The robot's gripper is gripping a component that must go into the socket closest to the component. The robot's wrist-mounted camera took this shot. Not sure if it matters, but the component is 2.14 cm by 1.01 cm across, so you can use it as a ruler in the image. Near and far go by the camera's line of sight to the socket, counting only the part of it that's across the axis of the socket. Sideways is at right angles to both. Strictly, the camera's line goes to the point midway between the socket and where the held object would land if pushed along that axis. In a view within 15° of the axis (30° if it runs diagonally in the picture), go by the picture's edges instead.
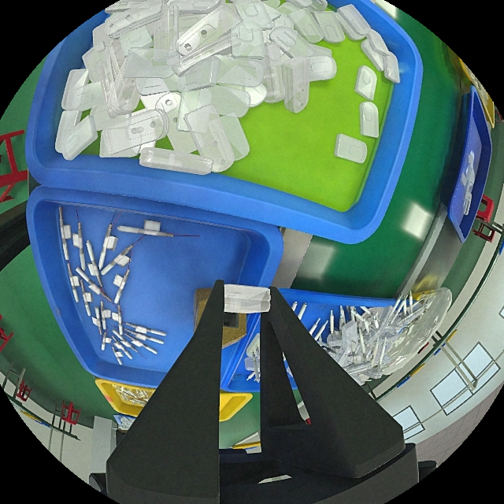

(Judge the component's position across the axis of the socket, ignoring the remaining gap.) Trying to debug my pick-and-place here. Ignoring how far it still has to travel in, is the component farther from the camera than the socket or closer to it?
Closer
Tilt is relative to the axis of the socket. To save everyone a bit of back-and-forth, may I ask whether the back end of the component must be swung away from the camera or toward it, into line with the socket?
Away
